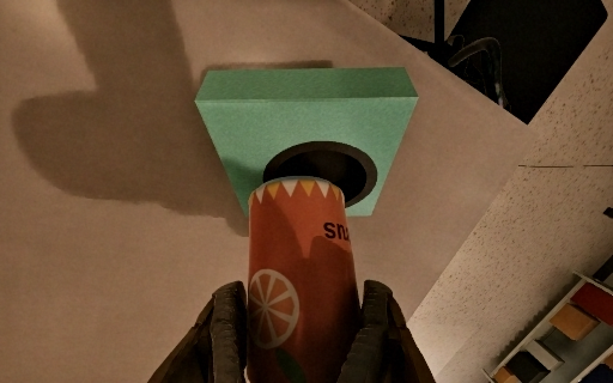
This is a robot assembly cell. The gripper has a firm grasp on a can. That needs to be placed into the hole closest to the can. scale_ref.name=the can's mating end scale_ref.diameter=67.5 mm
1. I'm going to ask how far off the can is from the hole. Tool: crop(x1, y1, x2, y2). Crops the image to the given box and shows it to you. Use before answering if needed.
crop(130, 23, 490, 383)
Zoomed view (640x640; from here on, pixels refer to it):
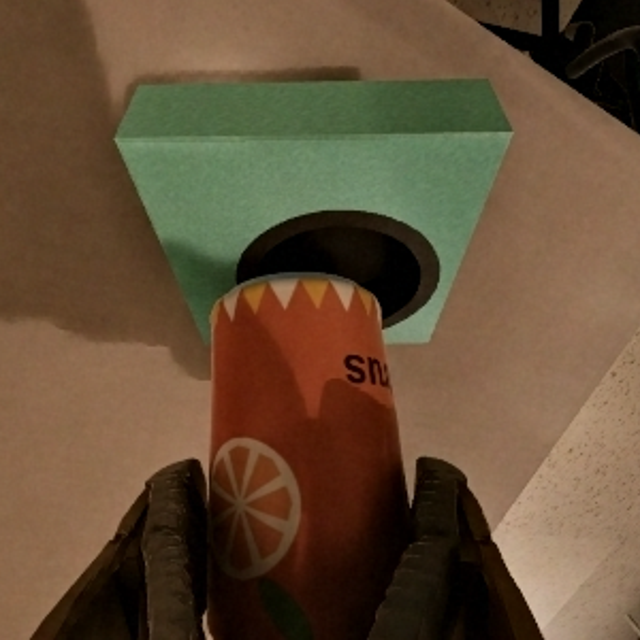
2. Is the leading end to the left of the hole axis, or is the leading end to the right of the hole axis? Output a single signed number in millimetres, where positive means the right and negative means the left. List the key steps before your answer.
Leading end at (294, 299), hole at (337, 285)
Gap along the axis ≈ 7.0 mm
Pushed straight in, it lands at (295, 286)
Its miss has a component of 42.1 px to the left
Scale that way ≈ 2.38 px/mm
Offset = 42.1 / 2.38 = 17.7 mm
Final answer: -17.7
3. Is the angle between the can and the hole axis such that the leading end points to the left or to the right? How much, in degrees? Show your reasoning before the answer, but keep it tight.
Leading end at (294, 299)
50 mm back along its center line: (302, 425)
If it were straight, that would be at (291, 417)
The difference has a component of 10.1 px to the right
At about 2.82 px/mm, that's 10.1 / 2.82 = 3.6 mm
Its rear end leans asin(3.6 / 50) = 4° that way, so its leading end points to the left
Final answer: left, 4 degrees
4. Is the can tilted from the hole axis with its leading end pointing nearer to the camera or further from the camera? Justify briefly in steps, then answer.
If it were straight, the can would be seen about 54° from end-on
It's seen about 68° from end-on
Its rear end leans 68 - 54 = 14° further from the camera, so its leading end points nearer to the camera
Final answer: nearer
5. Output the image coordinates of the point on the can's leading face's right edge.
(363, 294)
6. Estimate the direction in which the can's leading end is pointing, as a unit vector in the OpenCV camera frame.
[-0.08, -0.92, 0.38]
